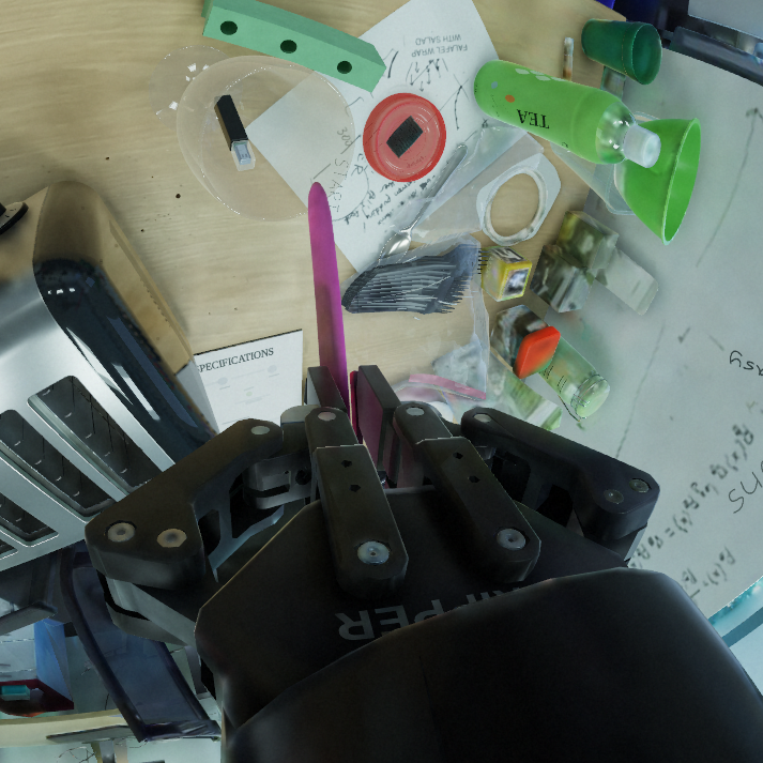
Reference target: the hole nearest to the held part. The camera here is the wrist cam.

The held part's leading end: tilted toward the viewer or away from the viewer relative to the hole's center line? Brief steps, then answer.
Leading end at (316,182)
50 mm back along its center line: (327,282)
If it were straight, that would be at (330,265)
The difference has a component of 19.3 px away from the viewer
At about 1.7 px/mm, that's 19.3 / 1.7 = 11.4 mm
Its tail end leans asin(11.4 / 50) = 13° that way, so its leading end points toward the viewer
Answer: Toward
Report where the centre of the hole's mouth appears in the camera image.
(288,46)
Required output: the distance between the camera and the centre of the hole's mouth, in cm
36.4 cm
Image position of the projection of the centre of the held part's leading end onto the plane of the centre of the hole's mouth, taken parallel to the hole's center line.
(287,44)
